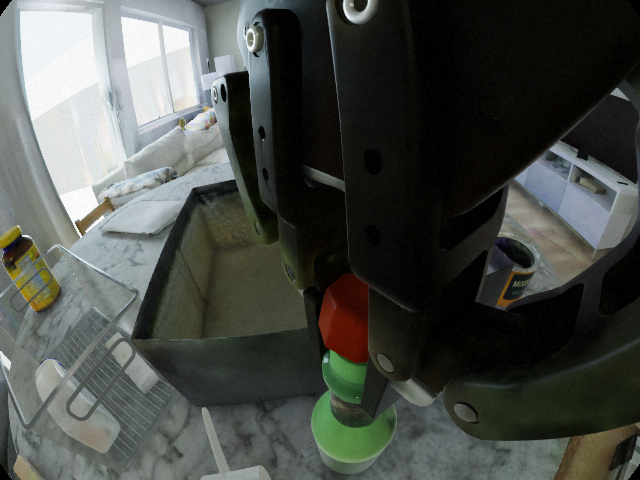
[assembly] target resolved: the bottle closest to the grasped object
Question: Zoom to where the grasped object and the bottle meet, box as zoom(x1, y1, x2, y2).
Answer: zoom(300, 250, 450, 400)
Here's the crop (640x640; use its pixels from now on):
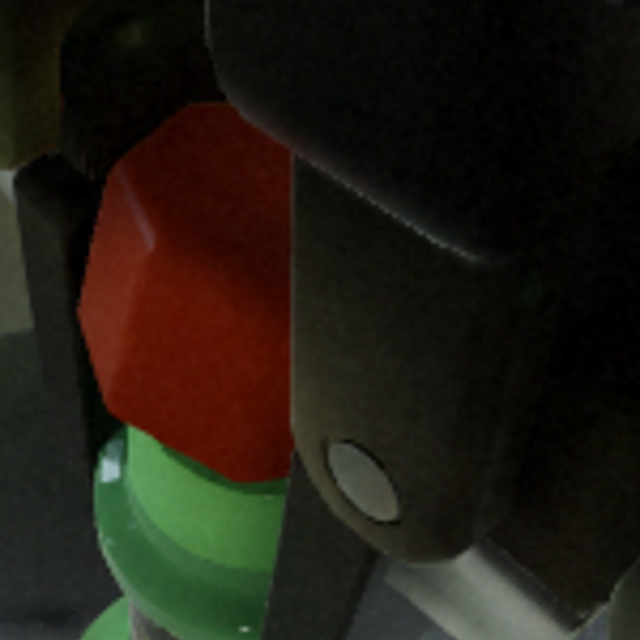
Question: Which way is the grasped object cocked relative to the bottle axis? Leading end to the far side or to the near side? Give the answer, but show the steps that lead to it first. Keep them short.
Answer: Leading end at (252, 348)
10 mm back along its center line: (288, 236)
If it were straight, that would be at (259, 255)
The difference has a component of 24.7 px to the far side
At about 11.92 px/mm, that's 24.7 / 11.92 = 2.1 mm
Its rear end leans asin(2.1 / 10) = 12° that way, so its leading end points to the near side
So: Near side
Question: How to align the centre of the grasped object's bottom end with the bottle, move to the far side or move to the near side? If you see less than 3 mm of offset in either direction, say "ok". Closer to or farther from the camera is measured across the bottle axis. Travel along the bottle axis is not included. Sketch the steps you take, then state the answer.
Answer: Leading end at (252, 348), bottle at (280, 365)
Gap along the axis ≈ 3.7 mm
Pushed straight on, it lands at (249, 378)
Its miss has a component of 15.3 px to the near side
Scale that way ≈ 11.36 px/mm
Offset = 15.3 / 11.36 = 1.3 mm
So: ok
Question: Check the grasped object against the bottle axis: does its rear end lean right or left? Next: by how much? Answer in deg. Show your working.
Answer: Leading end at (252, 348)
10 mm back along its center line: (288, 236)
If it were straight, that would be at (259, 255)
The difference has a component of 28.0 px right
At about 15.84 px/mm, that's 28.0 / 15.84 = 1.8 mm
Its rear end leans asin(1.8 / 10) = 10° that way, so its leading end points left
So: 10° right
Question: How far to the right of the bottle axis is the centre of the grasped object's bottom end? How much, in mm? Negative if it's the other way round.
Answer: -2.1
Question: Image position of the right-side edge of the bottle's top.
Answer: (432, 373)
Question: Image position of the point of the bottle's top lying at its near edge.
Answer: (267, 498)
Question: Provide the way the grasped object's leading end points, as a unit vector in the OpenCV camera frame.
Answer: [-0.15, 0.90, 0.41]
